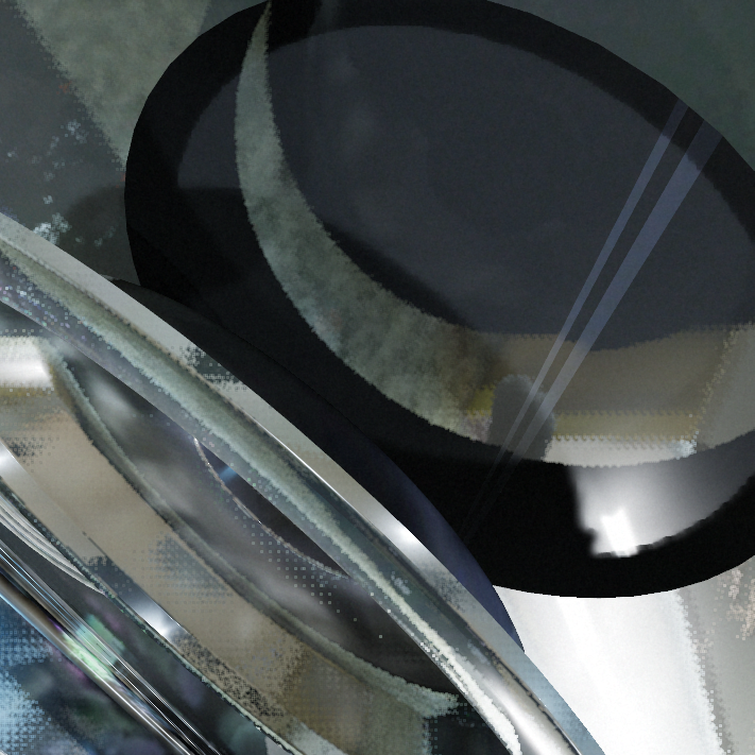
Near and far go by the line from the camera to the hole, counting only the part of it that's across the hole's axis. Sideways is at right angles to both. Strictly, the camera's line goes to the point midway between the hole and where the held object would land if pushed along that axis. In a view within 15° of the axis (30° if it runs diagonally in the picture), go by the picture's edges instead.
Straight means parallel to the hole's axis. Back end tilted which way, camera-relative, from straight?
Away from the camera.
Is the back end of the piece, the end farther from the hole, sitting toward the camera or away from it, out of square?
Away from it
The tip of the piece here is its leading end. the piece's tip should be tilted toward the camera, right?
no
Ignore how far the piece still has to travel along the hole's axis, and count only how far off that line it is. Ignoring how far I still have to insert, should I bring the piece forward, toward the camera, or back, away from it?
I should bring it forward.
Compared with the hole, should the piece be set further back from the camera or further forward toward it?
Further forward
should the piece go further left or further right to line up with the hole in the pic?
further right
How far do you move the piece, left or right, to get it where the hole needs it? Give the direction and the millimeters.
9.1 mm right
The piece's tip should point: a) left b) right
a
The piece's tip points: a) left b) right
b
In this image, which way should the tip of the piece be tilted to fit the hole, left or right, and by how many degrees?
Left, 6 degrees
